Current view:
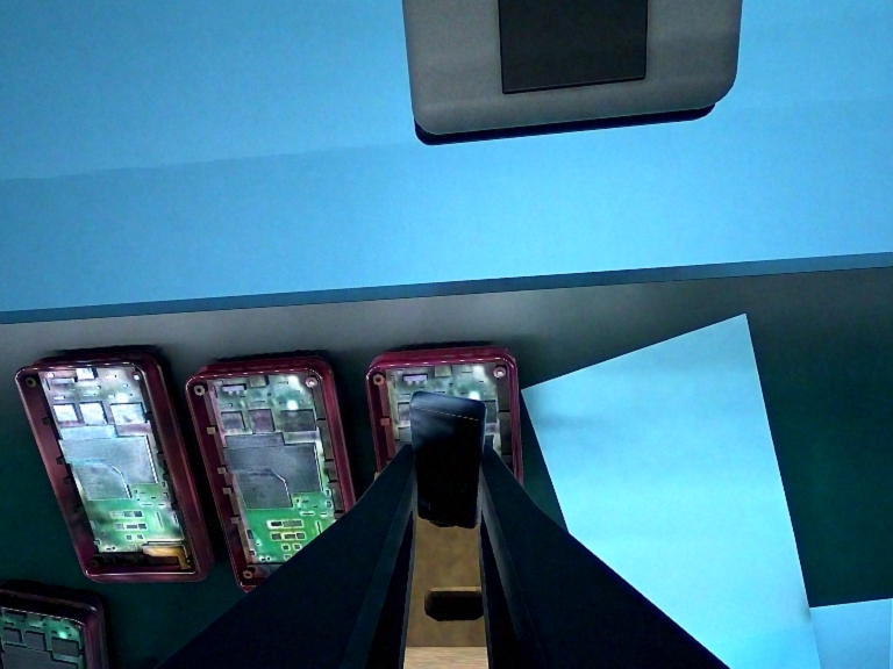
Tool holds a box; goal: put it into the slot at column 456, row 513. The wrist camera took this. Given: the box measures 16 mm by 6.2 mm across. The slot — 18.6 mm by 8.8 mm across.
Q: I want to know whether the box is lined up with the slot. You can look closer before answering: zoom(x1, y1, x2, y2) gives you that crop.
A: zoom(260, 319, 610, 669)
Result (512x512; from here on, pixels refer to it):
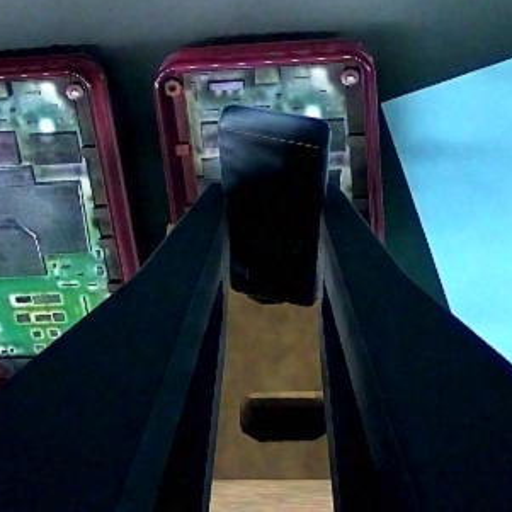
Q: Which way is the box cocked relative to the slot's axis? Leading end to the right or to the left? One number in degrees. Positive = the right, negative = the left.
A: -8
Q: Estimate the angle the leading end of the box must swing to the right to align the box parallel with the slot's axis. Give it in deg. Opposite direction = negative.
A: 8
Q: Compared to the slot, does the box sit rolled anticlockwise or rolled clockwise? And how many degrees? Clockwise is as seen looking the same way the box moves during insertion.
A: clockwise, 12 degrees
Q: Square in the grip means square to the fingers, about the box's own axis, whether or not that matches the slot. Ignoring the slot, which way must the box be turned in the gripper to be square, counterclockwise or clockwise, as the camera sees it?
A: It must be turned counterclockwise in the gripper.
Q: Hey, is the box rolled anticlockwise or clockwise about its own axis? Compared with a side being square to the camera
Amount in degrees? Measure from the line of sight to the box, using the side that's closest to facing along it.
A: clockwise, 13 degrees
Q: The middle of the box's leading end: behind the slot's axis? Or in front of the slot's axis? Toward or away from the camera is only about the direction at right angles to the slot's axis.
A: in front
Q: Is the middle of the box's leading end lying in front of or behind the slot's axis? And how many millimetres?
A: in front, 12.7 mm
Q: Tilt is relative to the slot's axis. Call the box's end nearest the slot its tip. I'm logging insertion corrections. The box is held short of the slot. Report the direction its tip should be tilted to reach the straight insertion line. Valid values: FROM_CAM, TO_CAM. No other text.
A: FROM_CAM
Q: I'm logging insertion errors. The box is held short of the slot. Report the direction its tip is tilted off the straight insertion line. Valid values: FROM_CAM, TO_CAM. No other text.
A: TO_CAM
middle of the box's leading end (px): (274, 289)
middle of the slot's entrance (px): (286, 283)
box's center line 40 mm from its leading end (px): (273, 148)
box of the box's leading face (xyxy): [227, 267, 319, 312]
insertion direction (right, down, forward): [0.12, 0.69, 0.72]
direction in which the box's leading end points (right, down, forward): [0.00, 0.76, 0.65]
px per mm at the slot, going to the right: 4.5
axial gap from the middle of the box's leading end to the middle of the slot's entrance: 28.3 mm
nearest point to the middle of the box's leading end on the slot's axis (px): (270, 223)
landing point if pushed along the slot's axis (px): (289, 344)
